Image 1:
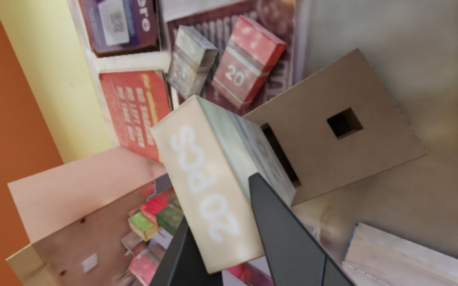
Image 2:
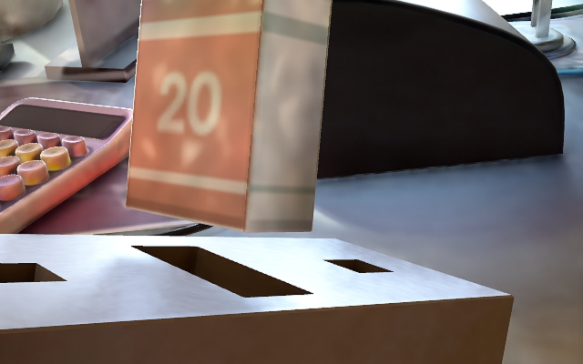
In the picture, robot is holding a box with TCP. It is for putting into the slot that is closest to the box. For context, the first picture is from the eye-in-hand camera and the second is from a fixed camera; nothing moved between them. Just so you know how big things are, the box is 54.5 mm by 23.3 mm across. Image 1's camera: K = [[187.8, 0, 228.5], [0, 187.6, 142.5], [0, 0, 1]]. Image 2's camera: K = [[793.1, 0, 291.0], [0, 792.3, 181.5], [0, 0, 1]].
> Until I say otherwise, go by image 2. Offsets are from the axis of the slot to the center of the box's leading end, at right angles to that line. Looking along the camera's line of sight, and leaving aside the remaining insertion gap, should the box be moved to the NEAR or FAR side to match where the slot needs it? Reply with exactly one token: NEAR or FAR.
FAR

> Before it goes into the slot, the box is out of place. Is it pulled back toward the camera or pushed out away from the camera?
Pulled back

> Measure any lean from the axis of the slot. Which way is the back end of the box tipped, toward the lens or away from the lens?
Away from the lens

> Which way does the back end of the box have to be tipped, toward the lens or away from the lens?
Toward the lens

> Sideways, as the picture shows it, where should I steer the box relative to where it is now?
Further right

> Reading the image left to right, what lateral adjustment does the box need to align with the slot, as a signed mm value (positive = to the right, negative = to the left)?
+3.1 mm

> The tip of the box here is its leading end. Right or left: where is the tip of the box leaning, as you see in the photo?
right

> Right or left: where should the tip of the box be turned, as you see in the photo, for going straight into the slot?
left

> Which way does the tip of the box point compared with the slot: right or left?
Right
